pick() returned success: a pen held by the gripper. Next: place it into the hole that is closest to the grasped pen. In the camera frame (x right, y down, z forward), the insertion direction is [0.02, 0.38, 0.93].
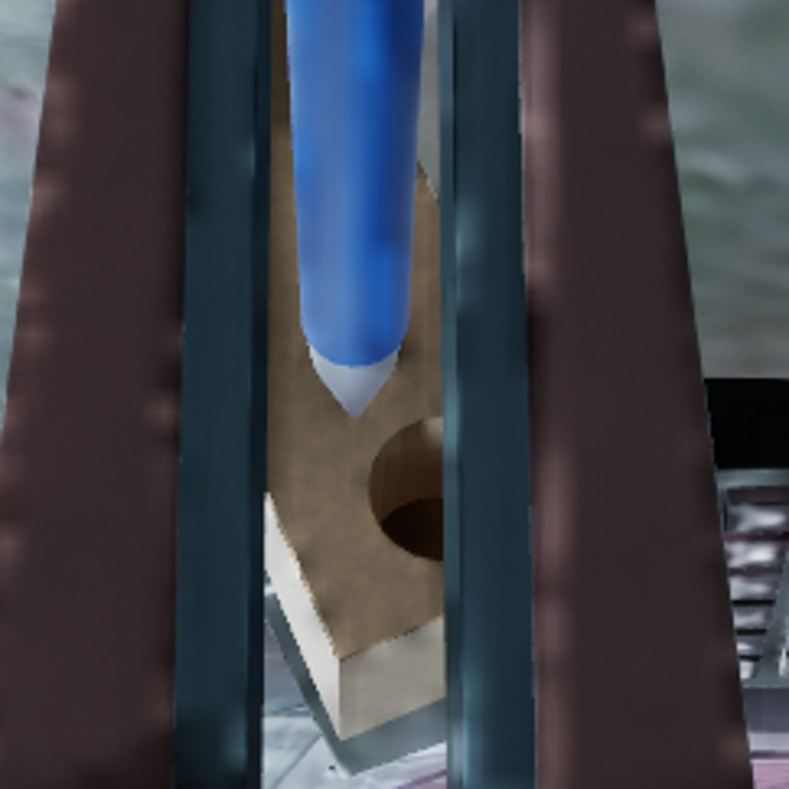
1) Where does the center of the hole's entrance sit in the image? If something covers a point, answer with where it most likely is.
(442, 488)
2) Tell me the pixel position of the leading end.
(354, 413)
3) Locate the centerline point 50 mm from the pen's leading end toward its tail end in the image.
(355, 164)
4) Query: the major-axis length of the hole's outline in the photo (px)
149 px
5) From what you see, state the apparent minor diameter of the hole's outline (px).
142 px
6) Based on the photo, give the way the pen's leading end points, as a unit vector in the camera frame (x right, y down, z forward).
[0.02, 0.41, 0.91]
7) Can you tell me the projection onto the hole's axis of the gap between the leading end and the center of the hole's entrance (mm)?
5.9 mm
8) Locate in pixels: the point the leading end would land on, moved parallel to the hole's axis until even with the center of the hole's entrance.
(354, 434)
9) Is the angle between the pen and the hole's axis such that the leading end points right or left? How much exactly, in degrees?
0.0°
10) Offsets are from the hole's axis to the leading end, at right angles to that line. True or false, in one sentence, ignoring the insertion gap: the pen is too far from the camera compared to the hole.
True, it is too far from the camera.
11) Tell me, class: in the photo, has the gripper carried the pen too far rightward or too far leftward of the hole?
It has carried it too far leftward.
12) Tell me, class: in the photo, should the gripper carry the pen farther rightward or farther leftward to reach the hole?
It should carry it farther rightward.
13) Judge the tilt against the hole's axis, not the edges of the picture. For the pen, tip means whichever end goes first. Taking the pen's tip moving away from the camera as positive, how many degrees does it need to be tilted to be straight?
1.8°
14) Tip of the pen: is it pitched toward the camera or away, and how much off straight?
Toward, 1.8°
